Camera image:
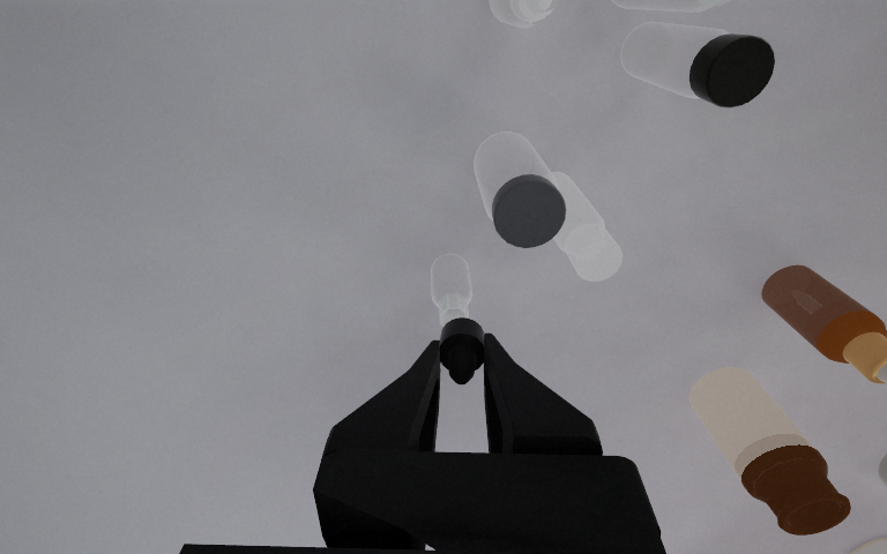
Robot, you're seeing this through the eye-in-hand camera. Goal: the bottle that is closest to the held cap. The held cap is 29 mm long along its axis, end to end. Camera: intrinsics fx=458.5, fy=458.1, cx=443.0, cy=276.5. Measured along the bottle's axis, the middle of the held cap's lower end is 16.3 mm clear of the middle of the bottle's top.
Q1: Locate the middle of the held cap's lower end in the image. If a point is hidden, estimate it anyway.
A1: x=462, y=337
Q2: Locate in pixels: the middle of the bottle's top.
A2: x=454, y=318
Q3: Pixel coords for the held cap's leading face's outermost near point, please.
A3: x=460, y=317
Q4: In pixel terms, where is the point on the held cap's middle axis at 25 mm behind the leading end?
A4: x=462, y=371
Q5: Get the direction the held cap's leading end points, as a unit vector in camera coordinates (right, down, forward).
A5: [0.04, -0.39, 0.92]
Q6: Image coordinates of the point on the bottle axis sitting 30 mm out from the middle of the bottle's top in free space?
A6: x=458, y=364
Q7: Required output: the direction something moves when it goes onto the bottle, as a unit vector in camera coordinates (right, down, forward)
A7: [-0.03, -0.52, 0.85]
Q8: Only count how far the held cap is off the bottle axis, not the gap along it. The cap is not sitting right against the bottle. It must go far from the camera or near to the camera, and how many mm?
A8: Far from the camera, by 2.3 mm.
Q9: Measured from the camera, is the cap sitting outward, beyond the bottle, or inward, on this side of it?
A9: Inward
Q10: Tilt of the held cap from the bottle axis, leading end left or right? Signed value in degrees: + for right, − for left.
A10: 3
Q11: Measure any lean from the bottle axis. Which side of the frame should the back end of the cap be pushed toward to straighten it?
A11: Right
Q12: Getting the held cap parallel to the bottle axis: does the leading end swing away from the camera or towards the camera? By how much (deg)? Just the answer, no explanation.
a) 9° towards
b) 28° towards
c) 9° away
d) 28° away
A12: a
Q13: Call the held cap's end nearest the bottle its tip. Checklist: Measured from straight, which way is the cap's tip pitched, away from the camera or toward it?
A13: The tip is pitched 9° away from the camera.
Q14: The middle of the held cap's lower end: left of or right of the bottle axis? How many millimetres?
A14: Right, 2.6 mm
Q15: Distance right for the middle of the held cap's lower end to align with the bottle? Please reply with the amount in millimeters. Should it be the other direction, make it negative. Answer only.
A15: -2.6
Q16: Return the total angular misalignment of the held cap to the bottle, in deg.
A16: 10°
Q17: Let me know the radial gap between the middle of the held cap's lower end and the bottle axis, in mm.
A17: 3.5 mm
